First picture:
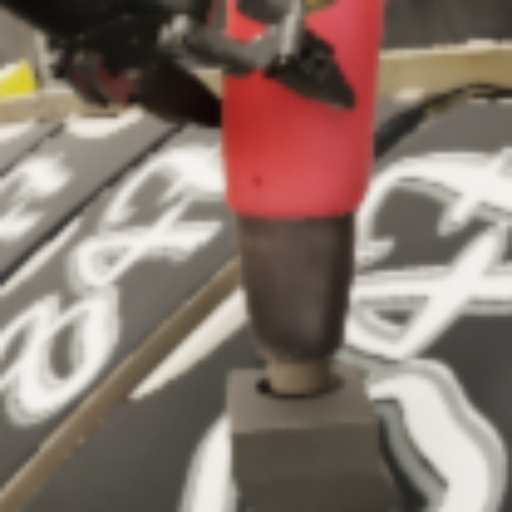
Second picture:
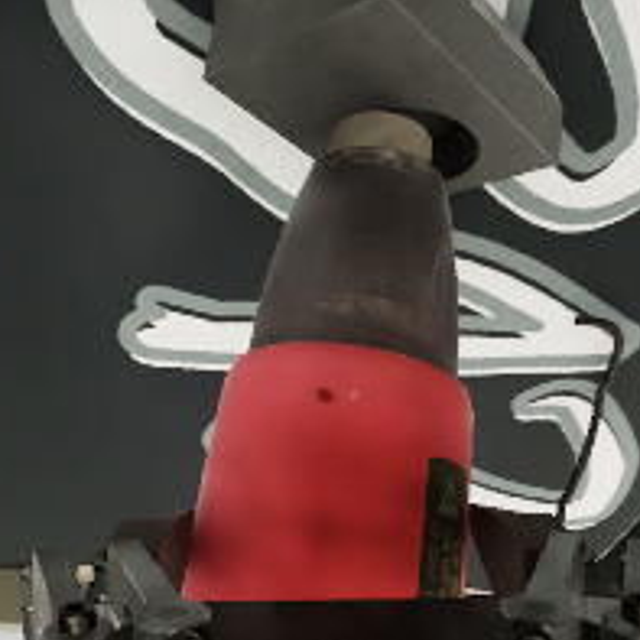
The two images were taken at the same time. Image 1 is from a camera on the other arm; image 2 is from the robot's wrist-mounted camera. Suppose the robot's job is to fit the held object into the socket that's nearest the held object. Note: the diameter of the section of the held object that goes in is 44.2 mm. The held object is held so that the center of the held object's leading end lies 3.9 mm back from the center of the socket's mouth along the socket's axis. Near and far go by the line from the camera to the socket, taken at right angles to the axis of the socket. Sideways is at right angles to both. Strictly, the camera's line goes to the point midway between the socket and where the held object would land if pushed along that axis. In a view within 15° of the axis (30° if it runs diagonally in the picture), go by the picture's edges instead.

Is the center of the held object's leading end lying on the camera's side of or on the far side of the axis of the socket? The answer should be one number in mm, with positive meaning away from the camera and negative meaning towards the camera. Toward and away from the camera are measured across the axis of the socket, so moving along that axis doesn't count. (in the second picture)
-10.2
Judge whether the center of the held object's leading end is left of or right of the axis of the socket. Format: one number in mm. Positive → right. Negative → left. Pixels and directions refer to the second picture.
-8.7
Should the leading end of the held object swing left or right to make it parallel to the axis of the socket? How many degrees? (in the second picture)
0.0 degrees
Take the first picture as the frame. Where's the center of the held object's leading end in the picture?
(301, 383)
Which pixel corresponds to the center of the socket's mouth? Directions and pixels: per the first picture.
(300, 384)
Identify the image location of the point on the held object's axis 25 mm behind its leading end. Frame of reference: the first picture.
(298, 330)
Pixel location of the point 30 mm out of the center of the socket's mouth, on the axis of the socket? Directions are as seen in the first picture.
(298, 321)
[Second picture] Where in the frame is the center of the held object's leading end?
(381, 139)
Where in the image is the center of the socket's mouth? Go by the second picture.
(407, 149)
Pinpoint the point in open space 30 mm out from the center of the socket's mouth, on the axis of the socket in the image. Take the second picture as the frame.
(397, 230)
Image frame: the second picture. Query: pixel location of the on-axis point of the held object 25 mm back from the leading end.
(372, 209)
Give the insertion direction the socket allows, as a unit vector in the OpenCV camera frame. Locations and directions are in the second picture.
[0.15, -0.94, 0.29]
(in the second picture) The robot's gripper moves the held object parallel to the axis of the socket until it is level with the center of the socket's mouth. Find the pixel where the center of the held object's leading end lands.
(383, 129)
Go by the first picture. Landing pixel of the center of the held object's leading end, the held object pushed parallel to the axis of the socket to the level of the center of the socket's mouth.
(302, 392)
